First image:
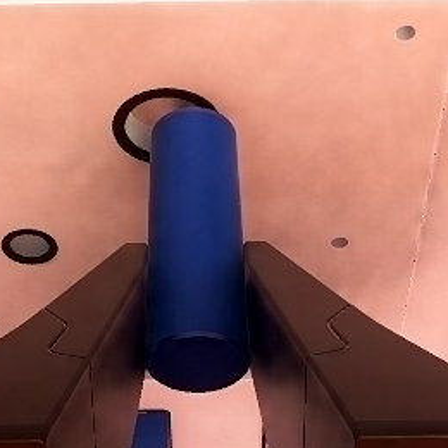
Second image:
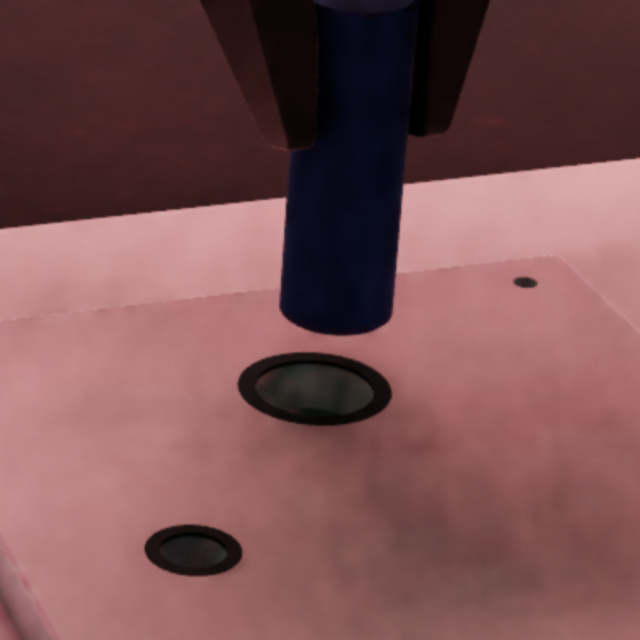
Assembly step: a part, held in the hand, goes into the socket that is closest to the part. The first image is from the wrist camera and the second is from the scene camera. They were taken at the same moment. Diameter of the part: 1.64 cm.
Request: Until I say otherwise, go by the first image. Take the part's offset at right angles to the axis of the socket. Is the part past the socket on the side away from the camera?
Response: No
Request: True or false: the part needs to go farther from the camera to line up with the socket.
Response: True
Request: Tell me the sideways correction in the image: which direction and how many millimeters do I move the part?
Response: Left, 5.1 mm
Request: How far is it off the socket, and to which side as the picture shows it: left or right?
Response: 5.1 mm to the right
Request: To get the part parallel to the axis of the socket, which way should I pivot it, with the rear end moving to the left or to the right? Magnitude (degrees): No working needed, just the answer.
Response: 0°
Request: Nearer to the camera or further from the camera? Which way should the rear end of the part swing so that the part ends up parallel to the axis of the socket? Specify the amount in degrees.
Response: 1° further
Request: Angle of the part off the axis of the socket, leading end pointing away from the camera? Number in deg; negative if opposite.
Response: 1
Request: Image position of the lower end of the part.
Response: (193, 136)
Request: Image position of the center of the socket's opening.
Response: (167, 128)
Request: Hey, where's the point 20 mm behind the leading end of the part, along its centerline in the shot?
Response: (195, 218)
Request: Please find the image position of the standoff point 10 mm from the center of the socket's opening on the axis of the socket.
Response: (166, 165)
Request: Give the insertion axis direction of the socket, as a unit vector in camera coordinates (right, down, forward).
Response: [0.01, -0.63, 0.78]
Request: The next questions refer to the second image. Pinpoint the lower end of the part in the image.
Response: (335, 312)
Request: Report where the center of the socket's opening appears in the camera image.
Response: (314, 387)
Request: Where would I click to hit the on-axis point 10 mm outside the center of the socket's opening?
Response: (319, 326)
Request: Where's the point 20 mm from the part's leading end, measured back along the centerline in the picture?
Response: (345, 185)
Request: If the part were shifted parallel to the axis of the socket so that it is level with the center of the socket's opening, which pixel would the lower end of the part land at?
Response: (331, 363)
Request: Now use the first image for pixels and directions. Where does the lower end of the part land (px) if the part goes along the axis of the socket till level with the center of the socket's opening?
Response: (193, 105)
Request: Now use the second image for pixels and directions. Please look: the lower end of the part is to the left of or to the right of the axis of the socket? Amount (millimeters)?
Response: 2.2 mm right
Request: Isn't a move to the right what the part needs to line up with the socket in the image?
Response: No
